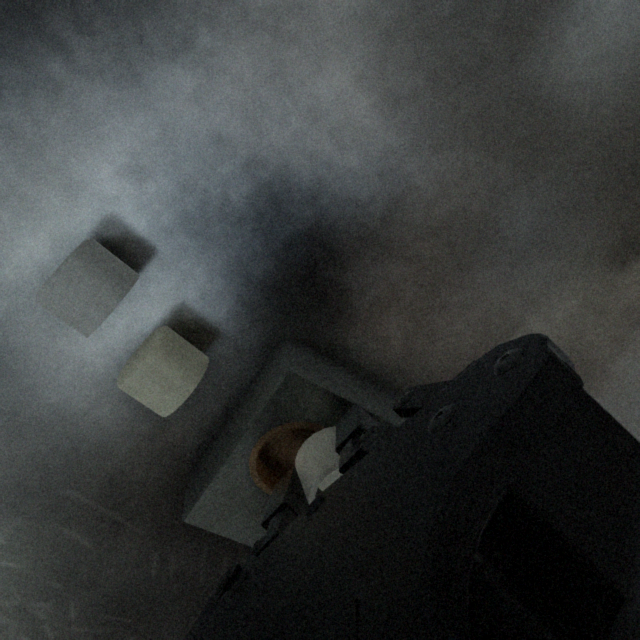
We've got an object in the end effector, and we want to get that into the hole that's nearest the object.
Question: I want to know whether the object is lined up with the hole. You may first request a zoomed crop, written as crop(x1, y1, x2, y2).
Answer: crop(180, 290, 440, 550)
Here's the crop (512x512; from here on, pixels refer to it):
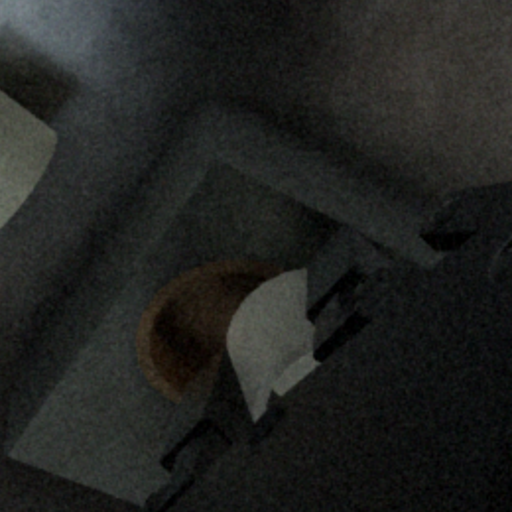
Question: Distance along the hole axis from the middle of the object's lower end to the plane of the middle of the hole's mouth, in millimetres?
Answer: 3 mm
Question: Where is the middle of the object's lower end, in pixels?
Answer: (295, 326)
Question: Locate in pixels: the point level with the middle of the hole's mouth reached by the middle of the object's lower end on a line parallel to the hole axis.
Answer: (292, 311)
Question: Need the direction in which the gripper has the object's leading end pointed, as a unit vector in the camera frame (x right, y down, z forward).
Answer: [-0.27, -0.36, 0.89]
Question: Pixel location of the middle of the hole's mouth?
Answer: (231, 339)
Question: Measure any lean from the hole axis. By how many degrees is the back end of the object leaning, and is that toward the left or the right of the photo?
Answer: 8°, toward the right.
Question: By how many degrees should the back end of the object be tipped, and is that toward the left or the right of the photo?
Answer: 8°, toward the left.
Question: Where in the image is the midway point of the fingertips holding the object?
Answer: (314, 354)
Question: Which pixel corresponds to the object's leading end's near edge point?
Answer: (285, 267)
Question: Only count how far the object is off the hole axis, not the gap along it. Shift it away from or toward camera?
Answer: Away
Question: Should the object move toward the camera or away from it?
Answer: away
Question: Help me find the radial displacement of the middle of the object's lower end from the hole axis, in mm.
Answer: 9
